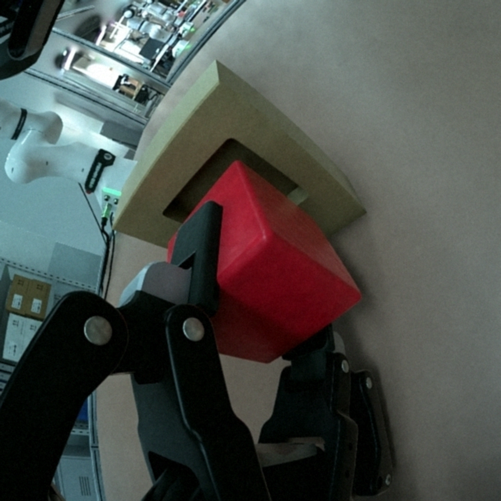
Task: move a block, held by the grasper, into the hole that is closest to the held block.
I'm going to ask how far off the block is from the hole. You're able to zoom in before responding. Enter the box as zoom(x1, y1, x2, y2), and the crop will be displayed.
zoom(80, 40, 390, 350)
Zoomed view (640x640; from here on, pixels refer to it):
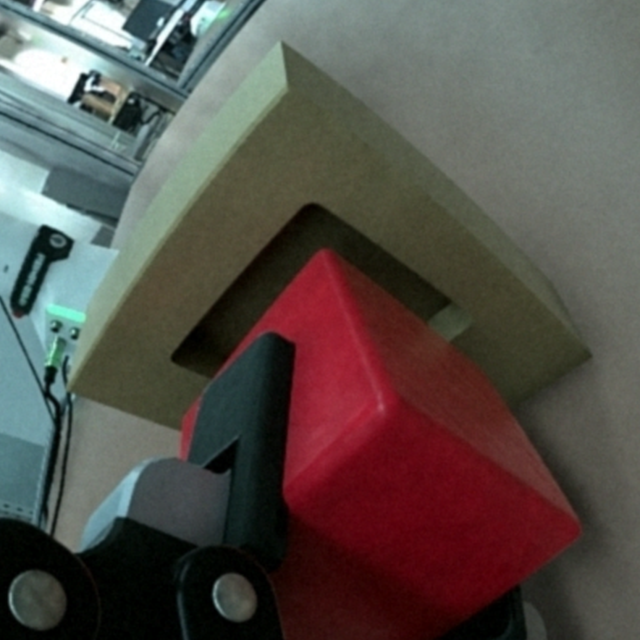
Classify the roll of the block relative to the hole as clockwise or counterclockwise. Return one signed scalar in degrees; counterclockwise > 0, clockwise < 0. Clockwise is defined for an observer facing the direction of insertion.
-1
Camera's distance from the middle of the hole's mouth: 12.0 cm
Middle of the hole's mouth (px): [322, 337]
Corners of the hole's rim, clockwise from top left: [310, 197], [477, 320], [331, 428], [166, 360]
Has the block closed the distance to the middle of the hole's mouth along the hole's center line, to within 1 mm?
No
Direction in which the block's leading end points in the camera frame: [-0.19, -0.63, 0.75]
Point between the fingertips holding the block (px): [363, 424]
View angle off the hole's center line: 46°
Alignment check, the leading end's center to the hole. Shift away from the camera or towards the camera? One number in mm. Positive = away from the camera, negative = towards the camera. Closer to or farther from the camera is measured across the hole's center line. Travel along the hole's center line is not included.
-4
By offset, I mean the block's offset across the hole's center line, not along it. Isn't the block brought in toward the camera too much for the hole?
No
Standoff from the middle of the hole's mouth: 13 mm
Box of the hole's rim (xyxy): [166, 197, 477, 428]
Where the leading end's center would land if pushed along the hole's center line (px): [328, 349]
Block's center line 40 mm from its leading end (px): [376, 535]
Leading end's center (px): [335, 392]
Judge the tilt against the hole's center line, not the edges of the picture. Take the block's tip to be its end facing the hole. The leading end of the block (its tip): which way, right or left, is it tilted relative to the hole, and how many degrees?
Left, 4°
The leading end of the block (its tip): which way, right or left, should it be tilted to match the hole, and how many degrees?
Right, 4°
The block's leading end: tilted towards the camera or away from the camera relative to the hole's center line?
Away
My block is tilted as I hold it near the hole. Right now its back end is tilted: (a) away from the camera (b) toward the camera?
b
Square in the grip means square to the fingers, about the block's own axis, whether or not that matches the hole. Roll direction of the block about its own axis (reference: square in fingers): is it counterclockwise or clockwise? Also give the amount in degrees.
0°
